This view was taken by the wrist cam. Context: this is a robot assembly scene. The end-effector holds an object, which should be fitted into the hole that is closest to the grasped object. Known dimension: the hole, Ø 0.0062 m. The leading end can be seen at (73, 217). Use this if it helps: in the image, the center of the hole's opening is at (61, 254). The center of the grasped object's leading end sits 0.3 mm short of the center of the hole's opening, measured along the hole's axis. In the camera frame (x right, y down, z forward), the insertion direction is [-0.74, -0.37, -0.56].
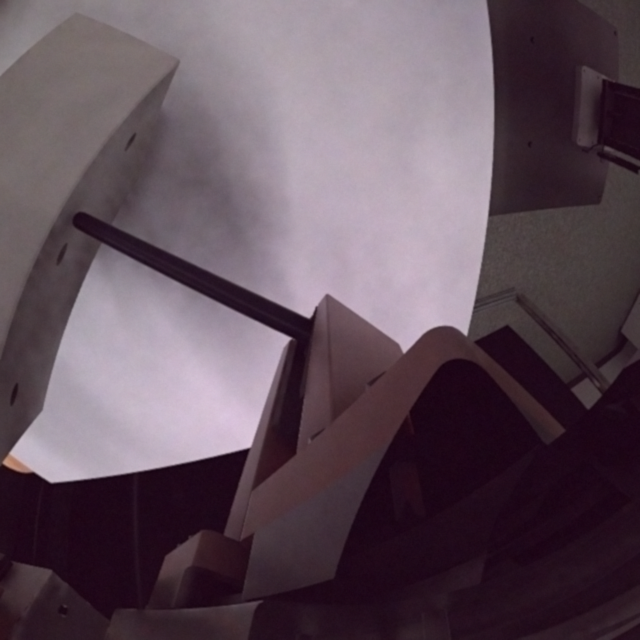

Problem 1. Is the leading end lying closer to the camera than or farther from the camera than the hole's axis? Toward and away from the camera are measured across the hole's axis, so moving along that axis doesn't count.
Closer
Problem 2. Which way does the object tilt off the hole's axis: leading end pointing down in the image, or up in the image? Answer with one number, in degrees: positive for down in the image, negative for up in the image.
-1
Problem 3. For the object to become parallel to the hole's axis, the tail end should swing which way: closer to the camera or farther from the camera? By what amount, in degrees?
Farther, 6 deg
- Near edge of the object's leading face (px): (71, 215)
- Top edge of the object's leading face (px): (78, 209)
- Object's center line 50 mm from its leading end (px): (255, 306)
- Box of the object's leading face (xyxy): [69, 209, 78, 225]
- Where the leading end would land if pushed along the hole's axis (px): (72, 216)
